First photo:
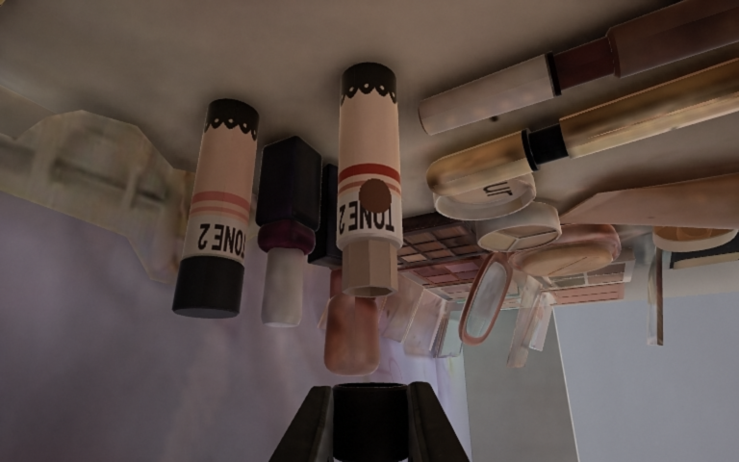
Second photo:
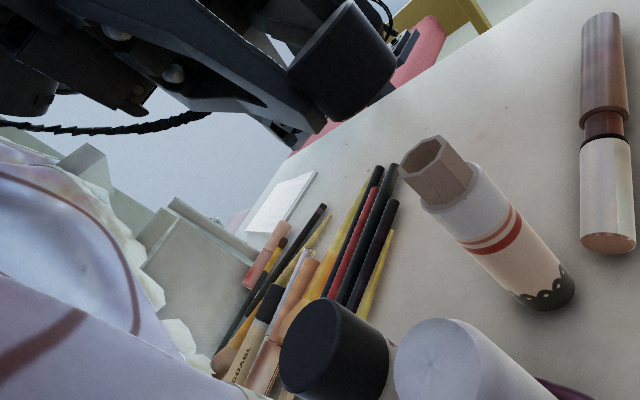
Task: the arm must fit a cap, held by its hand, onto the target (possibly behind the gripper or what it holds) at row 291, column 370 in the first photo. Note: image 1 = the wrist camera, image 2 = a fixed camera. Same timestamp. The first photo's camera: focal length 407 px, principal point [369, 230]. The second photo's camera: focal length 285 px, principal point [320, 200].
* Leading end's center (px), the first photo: [370, 384]
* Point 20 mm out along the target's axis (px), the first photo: [370, 369]
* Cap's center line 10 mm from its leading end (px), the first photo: [370, 427]
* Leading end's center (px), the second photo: [363, 92]
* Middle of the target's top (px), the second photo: [420, 156]
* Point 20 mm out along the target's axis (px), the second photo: [371, 103]
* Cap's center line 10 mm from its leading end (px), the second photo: [334, 58]
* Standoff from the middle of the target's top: 23.7 mm
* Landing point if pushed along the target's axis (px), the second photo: [423, 156]
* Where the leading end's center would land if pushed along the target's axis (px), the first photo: [370, 293]
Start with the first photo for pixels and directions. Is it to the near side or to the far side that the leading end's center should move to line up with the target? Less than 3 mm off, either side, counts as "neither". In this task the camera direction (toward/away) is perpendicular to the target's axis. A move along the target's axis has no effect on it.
neither
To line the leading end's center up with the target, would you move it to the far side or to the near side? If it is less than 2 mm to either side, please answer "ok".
ok
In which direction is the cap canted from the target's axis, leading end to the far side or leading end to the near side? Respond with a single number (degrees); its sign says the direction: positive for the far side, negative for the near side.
-5
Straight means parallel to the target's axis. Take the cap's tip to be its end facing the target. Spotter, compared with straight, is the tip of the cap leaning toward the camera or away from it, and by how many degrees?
Toward the camera, 5°
